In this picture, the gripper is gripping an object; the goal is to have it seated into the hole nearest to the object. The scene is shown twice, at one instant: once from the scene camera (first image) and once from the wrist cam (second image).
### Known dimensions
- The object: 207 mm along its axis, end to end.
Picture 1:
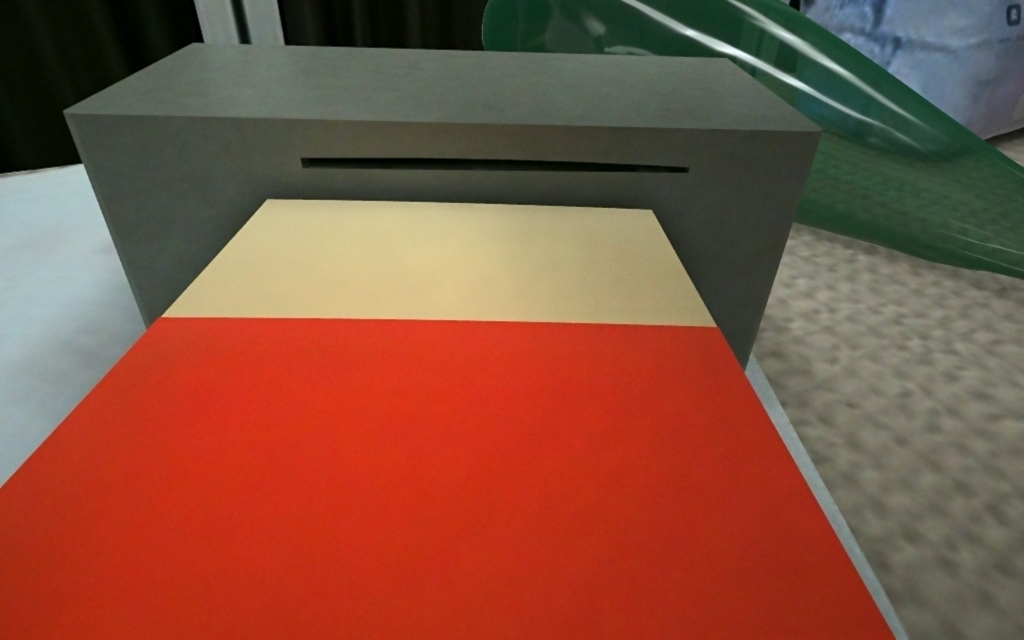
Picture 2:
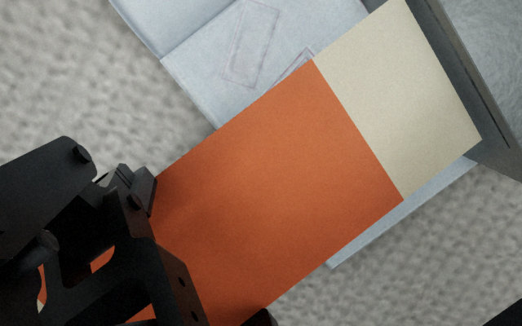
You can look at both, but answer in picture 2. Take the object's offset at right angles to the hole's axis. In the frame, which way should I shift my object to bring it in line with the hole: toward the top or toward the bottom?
bottom
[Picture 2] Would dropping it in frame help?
Yes
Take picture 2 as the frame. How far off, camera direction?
2.8 mm too far from the camera.
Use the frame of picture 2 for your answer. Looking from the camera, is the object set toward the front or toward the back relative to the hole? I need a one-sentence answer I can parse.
It is set toward the back.
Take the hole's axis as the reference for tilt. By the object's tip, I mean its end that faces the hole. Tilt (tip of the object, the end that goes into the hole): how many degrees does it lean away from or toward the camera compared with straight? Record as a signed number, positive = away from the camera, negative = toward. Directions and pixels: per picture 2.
4°
